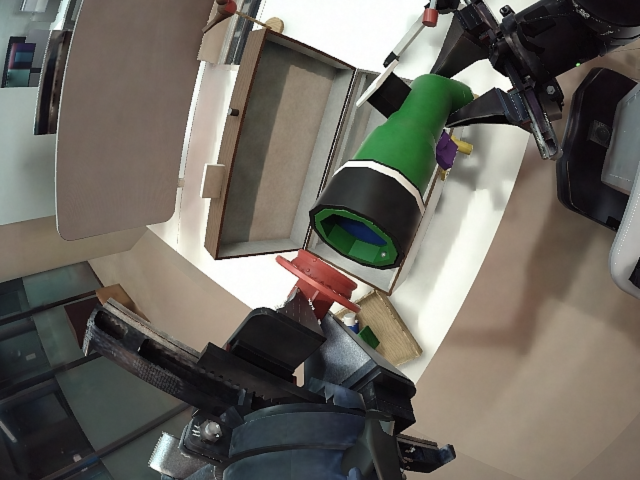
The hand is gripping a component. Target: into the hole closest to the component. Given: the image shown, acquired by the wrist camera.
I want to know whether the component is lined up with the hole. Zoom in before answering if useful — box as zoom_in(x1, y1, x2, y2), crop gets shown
zoom_in(280, 190, 420, 330)
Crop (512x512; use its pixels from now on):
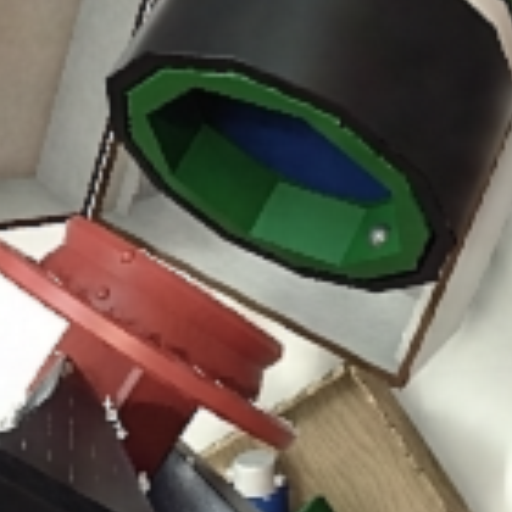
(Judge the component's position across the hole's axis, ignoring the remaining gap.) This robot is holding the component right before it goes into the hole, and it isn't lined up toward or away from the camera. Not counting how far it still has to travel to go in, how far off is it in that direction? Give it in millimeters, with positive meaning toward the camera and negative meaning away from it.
-10.1 mm
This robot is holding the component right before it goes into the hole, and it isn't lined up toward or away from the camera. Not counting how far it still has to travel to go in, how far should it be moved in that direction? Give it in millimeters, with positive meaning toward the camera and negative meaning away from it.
+10.1 mm
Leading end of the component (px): (180, 280)
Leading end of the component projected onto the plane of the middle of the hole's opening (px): (232, 191)
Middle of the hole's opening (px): (271, 183)
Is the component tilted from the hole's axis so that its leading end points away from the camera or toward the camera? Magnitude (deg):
17 degrees toward
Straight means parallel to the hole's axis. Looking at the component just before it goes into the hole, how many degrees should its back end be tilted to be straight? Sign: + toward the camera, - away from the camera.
+17°
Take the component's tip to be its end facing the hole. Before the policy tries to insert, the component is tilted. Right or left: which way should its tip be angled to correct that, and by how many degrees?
Left, 3 degrees
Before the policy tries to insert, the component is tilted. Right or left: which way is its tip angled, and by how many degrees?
Right, 3 degrees
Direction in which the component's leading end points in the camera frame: [0.54, -0.84, 0.09]
